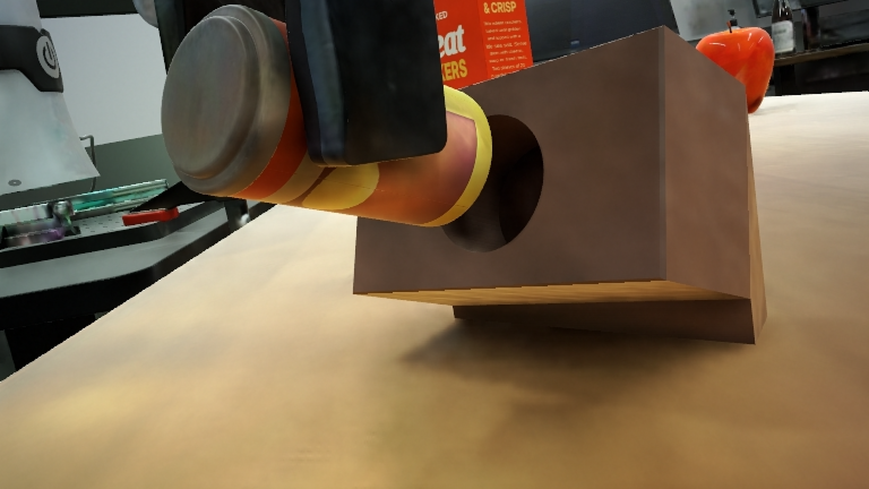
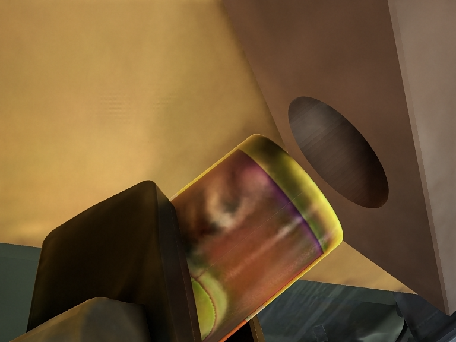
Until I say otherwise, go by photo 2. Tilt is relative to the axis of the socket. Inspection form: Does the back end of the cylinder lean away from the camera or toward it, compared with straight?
The back end leans 5° away from the camera.
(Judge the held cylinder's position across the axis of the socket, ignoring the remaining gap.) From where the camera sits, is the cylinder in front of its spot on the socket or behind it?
in front
